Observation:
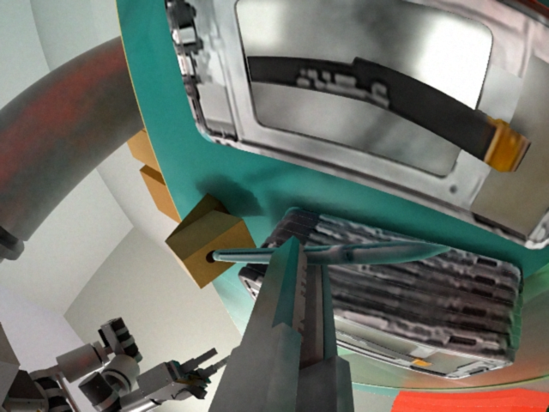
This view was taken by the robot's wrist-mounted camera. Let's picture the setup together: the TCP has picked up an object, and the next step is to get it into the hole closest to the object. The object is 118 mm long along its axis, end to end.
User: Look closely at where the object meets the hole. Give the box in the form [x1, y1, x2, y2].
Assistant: [170, 200, 270, 300]
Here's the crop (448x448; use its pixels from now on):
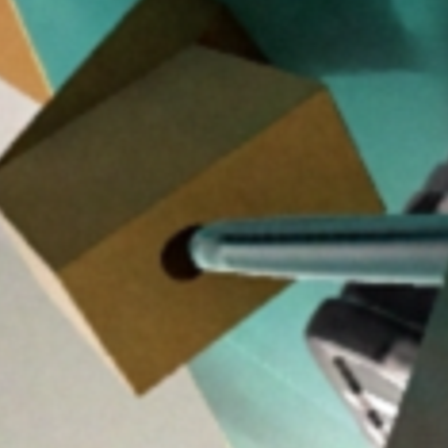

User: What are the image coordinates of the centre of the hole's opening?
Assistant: (187, 252)

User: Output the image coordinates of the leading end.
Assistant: (206, 243)

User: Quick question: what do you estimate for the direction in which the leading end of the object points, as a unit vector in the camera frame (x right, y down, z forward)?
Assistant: [-0.69, 0.15, 0.71]

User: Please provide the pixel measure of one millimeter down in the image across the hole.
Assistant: 6.7

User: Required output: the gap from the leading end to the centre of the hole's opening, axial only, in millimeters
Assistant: 10.2 mm

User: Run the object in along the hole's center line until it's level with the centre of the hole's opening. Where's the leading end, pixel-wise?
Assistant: (176, 223)

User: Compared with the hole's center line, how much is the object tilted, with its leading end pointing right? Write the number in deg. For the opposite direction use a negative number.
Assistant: -8

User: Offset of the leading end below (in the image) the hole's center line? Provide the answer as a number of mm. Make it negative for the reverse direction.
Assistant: -4.6

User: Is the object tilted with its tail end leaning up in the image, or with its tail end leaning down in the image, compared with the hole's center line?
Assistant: Up

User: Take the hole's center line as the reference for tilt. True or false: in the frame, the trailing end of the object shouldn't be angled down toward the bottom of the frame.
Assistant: False
